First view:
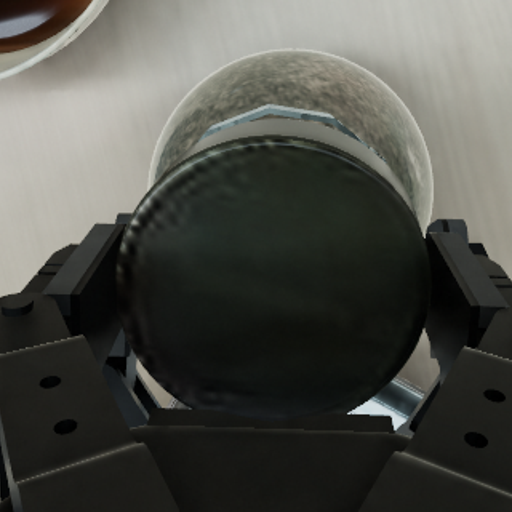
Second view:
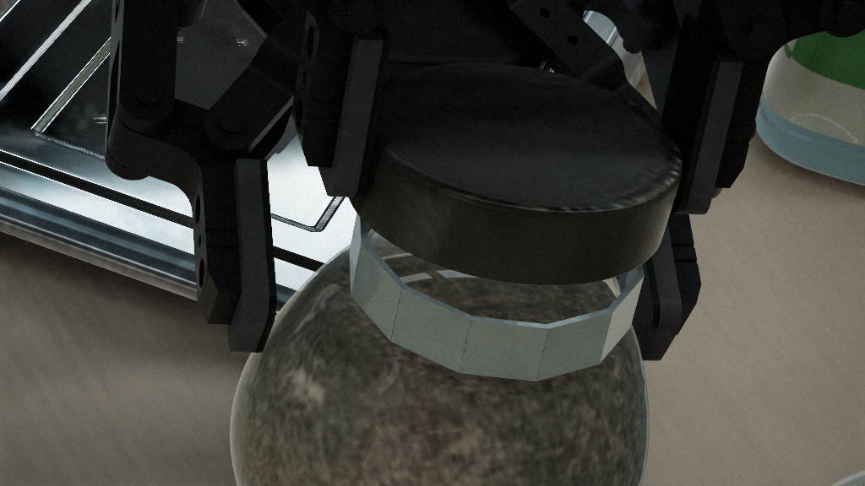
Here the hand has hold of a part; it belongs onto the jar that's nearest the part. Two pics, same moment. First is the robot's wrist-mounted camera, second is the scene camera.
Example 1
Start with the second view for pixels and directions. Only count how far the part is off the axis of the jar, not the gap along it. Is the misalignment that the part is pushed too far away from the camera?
Yes

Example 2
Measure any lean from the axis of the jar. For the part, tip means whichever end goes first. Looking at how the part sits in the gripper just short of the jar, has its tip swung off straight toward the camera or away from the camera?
Its tip has swung 7.5° toward the camera.

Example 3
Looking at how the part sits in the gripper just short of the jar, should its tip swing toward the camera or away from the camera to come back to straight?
Its tip should swing 7.5° away from the camera.

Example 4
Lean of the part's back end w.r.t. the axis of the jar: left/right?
left

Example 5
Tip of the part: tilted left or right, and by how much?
Right by 2.2°

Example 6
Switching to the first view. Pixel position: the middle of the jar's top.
(281, 234)

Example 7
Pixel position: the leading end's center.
(278, 257)

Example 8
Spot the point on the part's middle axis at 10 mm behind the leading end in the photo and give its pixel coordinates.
(278, 276)

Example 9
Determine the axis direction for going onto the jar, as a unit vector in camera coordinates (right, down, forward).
[0.00, -0.07, 1.00]

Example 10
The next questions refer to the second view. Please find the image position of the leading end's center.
(504, 205)

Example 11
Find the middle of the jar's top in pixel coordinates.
(501, 235)

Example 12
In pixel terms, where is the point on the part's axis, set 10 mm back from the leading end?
(512, 163)

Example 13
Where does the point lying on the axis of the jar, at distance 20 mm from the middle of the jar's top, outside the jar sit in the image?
(520, 158)

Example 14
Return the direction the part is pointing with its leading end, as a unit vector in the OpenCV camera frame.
[-0.16, 0.87, 0.47]

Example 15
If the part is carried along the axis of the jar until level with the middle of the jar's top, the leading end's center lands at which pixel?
(500, 223)

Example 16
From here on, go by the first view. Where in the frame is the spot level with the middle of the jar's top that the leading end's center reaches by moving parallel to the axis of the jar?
(278, 251)
